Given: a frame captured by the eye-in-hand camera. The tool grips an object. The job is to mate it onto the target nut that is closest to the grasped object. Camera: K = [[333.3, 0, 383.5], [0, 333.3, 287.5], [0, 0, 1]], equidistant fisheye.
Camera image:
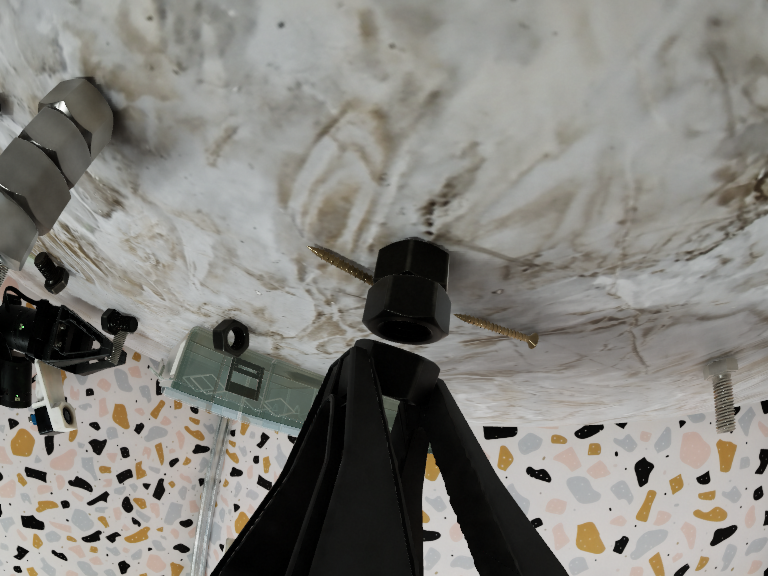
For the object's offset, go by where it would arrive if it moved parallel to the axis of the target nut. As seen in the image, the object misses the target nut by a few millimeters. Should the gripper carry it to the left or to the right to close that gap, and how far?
To the right, 0.6 mm
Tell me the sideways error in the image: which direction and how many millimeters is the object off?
Left, 0.6 mm
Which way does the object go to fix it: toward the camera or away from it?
Toward the camera, 1.5 mm.
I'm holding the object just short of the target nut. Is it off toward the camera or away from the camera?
It's off away from the camera.
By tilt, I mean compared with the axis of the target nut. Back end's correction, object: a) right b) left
a
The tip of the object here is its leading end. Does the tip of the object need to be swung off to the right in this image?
No.
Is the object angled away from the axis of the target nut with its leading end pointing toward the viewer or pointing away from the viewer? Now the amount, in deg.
Toward, 12 deg
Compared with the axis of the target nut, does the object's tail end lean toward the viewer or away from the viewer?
Away
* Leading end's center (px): [399, 351]
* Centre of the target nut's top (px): [404, 332]
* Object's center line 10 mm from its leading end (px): [386, 386]
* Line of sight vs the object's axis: 85 deg
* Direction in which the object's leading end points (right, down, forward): [0.34, -0.91, 0.25]
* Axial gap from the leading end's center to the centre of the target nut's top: 5.0 mm
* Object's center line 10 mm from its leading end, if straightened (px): [393, 387]
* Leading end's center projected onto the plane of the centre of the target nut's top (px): [402, 334]
